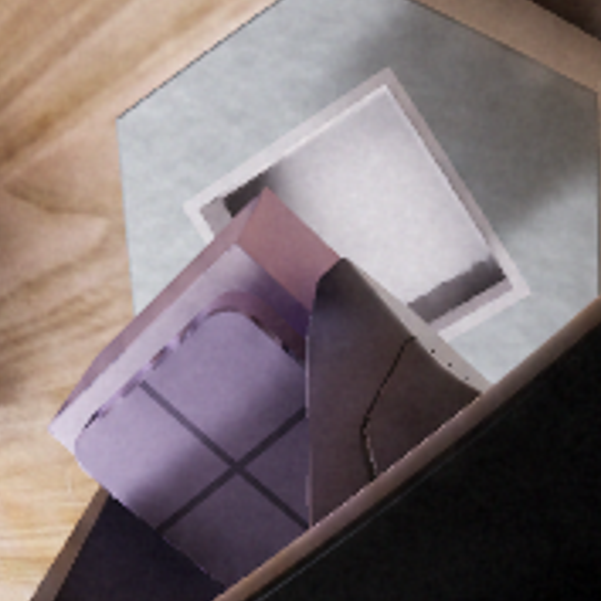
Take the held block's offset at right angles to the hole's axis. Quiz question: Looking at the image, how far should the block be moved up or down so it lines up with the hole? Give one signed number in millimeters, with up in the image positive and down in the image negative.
+9 mm

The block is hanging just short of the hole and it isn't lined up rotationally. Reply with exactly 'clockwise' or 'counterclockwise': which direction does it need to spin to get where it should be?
clockwise

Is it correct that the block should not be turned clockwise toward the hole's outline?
No

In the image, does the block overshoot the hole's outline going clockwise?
No.

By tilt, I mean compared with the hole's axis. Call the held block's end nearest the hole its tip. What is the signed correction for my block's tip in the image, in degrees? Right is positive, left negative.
8°

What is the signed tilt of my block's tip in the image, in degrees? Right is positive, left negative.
-8°

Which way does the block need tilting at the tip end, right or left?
Right

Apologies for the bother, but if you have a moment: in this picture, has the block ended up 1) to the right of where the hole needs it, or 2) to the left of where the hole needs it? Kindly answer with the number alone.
2

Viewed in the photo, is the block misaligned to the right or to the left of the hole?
Left

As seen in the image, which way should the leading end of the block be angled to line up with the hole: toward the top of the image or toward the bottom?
bottom
